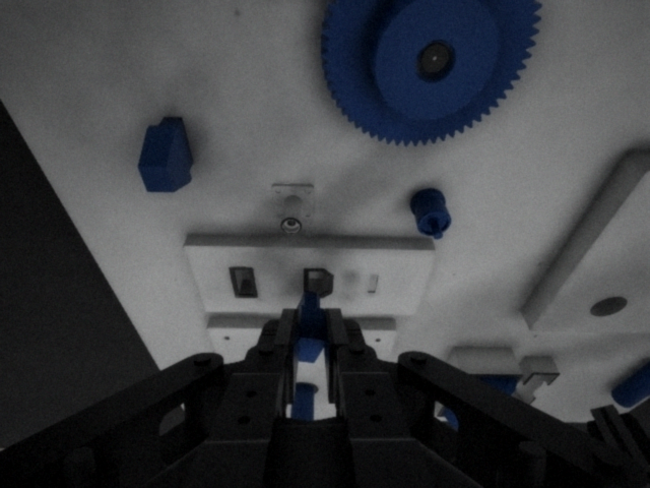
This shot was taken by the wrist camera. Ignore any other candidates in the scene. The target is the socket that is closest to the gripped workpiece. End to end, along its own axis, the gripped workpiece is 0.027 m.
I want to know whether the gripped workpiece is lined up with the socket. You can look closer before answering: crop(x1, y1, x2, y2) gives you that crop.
crop(250, 240, 380, 370)
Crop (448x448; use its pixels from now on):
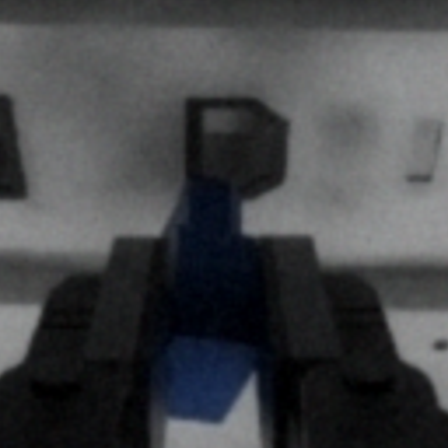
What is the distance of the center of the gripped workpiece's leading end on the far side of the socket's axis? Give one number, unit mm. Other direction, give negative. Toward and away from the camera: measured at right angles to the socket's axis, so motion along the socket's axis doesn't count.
3.8
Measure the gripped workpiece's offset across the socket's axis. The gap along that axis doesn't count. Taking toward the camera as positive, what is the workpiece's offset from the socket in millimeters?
-3.8 mm
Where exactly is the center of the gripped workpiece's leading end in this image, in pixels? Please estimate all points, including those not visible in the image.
(201, 211)
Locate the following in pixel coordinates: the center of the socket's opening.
(236, 152)
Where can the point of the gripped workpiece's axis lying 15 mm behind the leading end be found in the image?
(200, 303)
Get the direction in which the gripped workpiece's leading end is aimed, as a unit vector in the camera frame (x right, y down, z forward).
[-0.02, -0.72, 0.70]
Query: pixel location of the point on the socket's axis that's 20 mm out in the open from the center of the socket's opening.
(234, 266)
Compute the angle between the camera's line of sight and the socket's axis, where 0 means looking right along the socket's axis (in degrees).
50
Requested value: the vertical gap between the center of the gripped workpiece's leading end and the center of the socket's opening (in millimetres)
8.0
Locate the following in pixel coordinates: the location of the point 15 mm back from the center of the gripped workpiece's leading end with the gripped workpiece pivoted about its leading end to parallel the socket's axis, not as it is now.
(197, 301)
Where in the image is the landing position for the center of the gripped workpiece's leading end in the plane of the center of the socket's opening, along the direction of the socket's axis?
(202, 168)
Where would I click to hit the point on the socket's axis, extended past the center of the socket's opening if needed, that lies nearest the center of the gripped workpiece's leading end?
(235, 195)
